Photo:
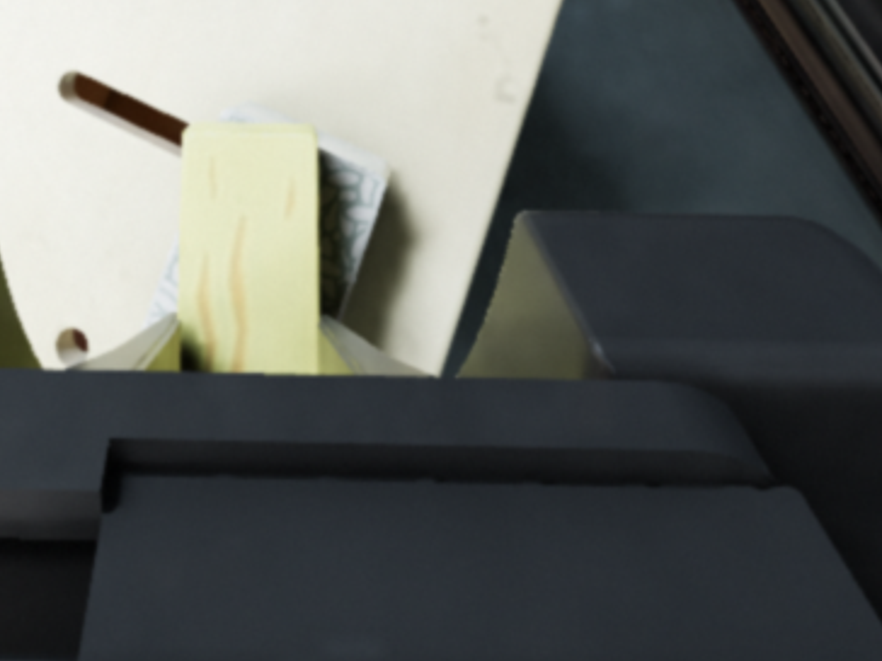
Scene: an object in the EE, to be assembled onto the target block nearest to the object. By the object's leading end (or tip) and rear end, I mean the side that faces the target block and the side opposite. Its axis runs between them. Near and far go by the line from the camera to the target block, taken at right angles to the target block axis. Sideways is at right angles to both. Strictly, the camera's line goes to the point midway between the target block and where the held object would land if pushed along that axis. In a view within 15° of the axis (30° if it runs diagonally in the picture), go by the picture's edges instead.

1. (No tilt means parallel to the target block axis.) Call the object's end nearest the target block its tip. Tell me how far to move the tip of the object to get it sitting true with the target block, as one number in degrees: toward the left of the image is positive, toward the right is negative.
-9°
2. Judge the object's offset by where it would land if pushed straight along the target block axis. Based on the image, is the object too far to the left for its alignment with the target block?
No
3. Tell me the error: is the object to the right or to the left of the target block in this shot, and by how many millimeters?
To the right, 3.1 millimeters
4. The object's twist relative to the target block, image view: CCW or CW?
CCW
